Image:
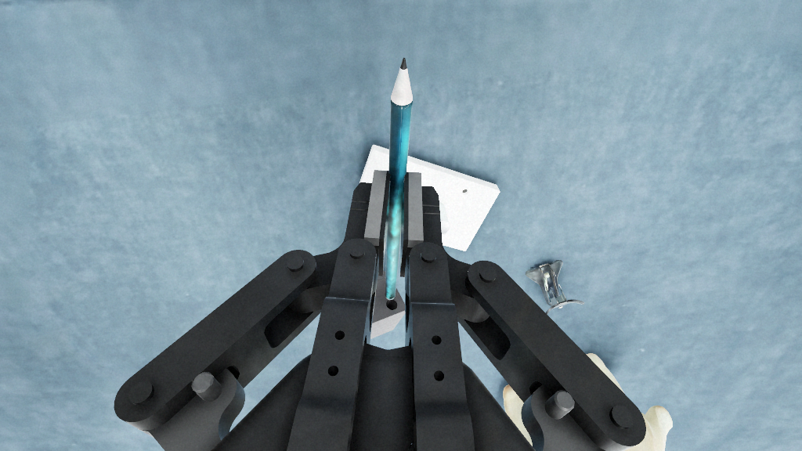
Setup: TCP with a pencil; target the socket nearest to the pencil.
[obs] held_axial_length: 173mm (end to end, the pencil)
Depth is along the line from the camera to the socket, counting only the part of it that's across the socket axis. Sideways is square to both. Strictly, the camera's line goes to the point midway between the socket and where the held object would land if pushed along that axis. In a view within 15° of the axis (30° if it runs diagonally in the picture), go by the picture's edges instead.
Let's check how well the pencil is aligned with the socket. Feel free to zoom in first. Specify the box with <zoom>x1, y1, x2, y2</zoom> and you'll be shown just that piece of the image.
<zoom>360, 230, 460, 330</zoom>
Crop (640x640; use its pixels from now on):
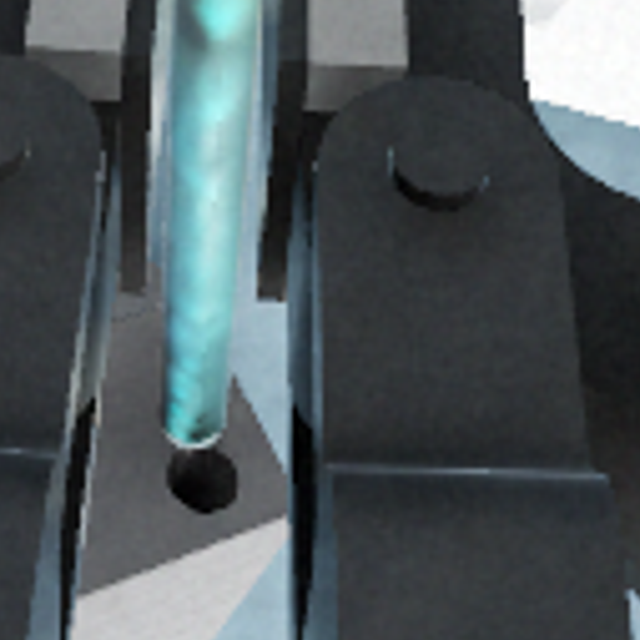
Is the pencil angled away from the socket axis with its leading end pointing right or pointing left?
Right
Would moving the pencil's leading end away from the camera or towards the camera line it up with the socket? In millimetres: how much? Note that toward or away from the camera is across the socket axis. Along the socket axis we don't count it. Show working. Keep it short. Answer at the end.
Leading end at [191, 422], socket at [203, 478]
Gap along the axis ≈ 7.1 mm
Pushed straight in, it lands at [173, 452]
Its miss has a component of 6.0 px away from the camera
Scale that way ≈ 8.34 px/mm
Offset = 6.0 / 8.34 = 0.7 mm
Answer: Towards, 0.7 mm
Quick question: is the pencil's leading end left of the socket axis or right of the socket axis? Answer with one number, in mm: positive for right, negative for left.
-4.1
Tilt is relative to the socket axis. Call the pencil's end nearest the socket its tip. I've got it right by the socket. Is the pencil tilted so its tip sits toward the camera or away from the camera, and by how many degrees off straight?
Tip away from the camera, 11°
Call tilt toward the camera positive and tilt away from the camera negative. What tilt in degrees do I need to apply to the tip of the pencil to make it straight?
+11°
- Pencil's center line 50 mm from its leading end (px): [205, 196]
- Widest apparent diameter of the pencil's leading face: 63 px
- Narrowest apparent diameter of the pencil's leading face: 59 px
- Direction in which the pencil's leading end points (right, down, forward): [-0.05, 0.54, 0.84]
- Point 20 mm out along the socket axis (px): [258, 391]
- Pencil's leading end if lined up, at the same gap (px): [221, 448]
